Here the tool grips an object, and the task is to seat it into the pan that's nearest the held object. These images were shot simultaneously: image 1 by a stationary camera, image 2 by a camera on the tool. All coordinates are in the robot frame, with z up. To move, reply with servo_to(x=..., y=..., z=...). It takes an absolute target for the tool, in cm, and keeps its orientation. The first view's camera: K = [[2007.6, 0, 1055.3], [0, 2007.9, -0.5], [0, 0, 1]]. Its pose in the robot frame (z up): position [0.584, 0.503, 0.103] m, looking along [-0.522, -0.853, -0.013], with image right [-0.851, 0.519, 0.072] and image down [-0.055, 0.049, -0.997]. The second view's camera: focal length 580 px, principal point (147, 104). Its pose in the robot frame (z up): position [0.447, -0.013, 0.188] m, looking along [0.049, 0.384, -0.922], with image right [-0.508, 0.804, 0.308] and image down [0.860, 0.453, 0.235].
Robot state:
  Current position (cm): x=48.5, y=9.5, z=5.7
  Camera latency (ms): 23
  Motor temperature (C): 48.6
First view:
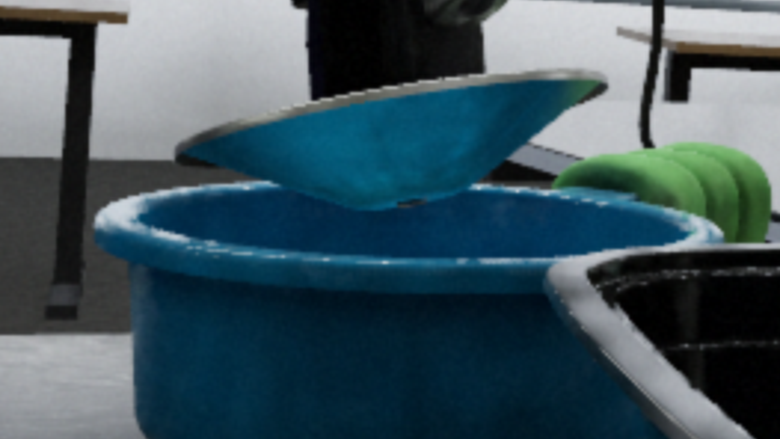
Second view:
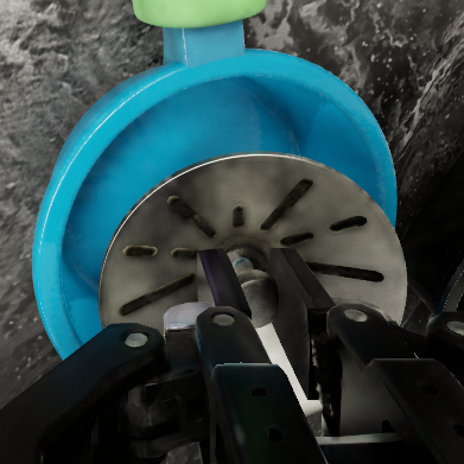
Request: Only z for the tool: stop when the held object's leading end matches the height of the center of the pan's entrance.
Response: servo_to(x=48.5, y=9.5, z=5.4)
